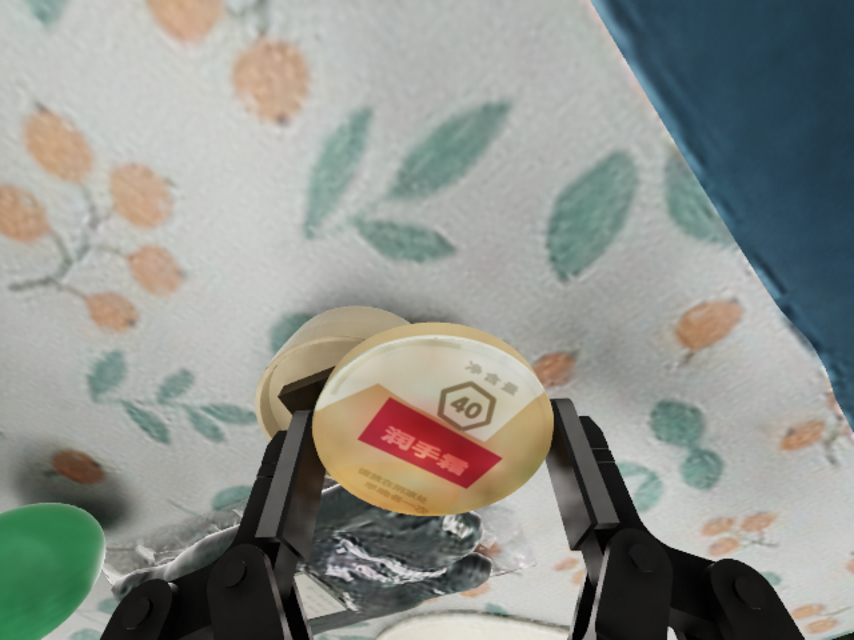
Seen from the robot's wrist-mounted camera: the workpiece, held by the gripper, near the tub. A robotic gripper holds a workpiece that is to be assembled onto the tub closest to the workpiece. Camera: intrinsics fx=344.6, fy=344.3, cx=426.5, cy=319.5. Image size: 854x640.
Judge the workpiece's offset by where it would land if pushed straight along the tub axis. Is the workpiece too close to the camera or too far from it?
Too close
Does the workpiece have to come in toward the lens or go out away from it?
out
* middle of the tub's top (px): (351, 418)
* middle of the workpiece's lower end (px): (432, 419)
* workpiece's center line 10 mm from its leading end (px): (433, 441)
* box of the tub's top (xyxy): [255, 337, 444, 482]
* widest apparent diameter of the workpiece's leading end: 222 px
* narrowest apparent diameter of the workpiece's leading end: 169 px
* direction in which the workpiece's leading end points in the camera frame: [0.00, -0.46, 0.89]
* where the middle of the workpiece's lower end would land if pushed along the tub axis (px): (432, 405)
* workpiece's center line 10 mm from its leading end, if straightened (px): (433, 441)
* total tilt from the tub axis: 1 deg
